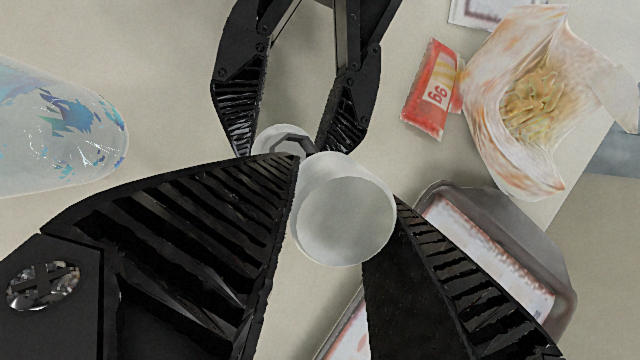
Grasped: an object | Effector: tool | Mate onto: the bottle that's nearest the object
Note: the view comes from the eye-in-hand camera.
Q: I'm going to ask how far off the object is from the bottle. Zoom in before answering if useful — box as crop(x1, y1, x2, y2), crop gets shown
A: crop(220, 80, 400, 260)
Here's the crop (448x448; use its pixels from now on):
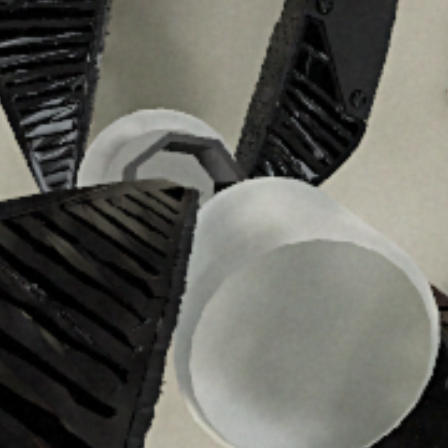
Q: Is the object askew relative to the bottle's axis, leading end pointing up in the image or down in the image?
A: up
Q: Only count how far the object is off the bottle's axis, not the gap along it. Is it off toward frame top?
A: No
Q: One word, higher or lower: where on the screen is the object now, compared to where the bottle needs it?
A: lower
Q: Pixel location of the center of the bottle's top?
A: [187, 196]
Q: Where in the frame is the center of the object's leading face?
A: [269, 271]
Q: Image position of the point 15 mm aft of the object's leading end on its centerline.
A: [290, 312]
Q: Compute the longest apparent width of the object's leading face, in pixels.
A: 191
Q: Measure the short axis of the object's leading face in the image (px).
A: 178
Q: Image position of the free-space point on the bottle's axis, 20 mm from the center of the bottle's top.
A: [209, 198]
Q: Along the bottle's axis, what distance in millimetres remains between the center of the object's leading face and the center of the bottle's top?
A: Can't tell exactly when looking along the axis: about 10 to 21 mm. A side view would settle it.
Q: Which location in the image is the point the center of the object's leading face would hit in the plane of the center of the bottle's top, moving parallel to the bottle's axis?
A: [239, 256]
